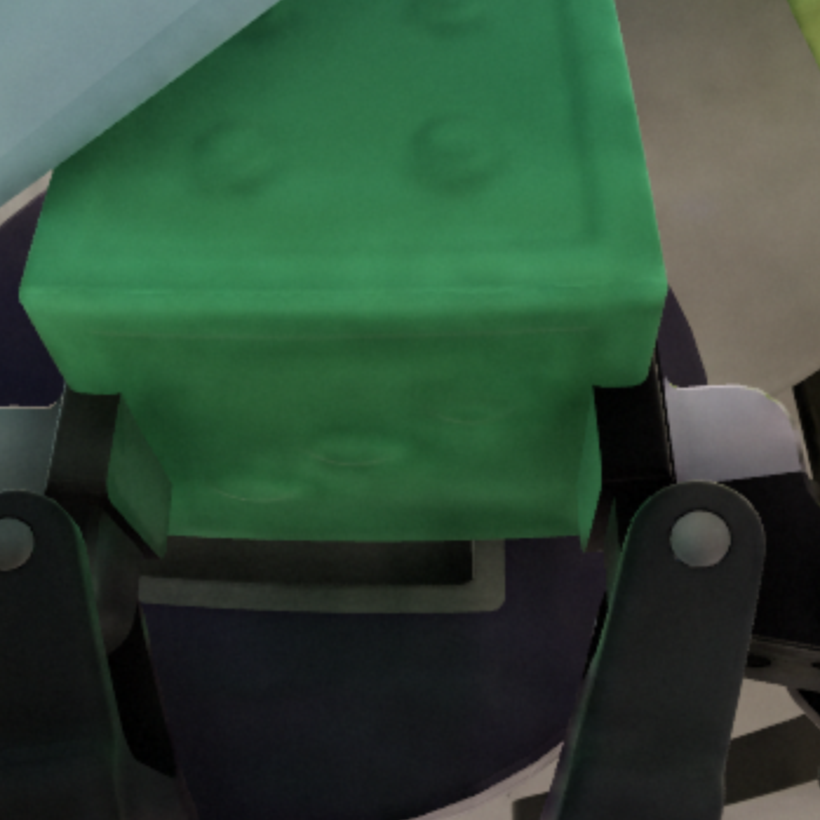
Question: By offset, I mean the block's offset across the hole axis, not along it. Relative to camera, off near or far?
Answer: Near

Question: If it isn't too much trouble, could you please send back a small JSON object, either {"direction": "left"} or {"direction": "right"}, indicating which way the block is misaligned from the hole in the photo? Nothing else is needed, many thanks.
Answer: {"direction": "right"}

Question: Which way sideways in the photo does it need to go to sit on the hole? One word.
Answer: left

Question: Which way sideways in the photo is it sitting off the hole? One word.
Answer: right
